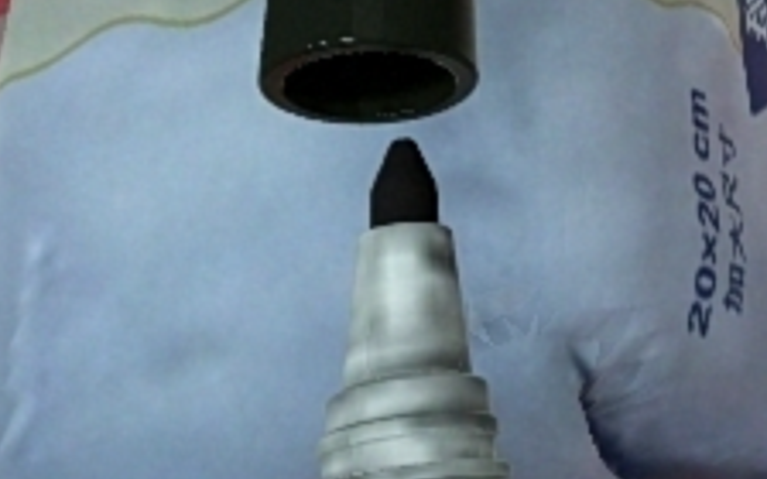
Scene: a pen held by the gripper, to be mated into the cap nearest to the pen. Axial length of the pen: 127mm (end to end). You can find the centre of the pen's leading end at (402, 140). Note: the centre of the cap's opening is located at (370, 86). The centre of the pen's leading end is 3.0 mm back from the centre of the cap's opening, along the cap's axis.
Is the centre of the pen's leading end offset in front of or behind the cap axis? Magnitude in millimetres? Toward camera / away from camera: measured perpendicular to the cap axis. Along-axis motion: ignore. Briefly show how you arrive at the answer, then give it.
Leading end at (402, 140), cap at (370, 86)
Gap along the axis ≈ 3.0 mm
Pushed straight in, it lands at (403, 104)
Its miss has a component of 19.3 px away from the viewer
Scale that way ≈ 4.92 px/mm
Offset = 19.3 / 4.92 = 3.9 mm
So: Behind, 3.9 mm
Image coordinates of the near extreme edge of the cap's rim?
(370, 52)
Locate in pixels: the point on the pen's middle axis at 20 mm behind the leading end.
(408, 406)
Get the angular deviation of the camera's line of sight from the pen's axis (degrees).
71°
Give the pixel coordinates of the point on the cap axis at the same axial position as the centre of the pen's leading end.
(369, 123)
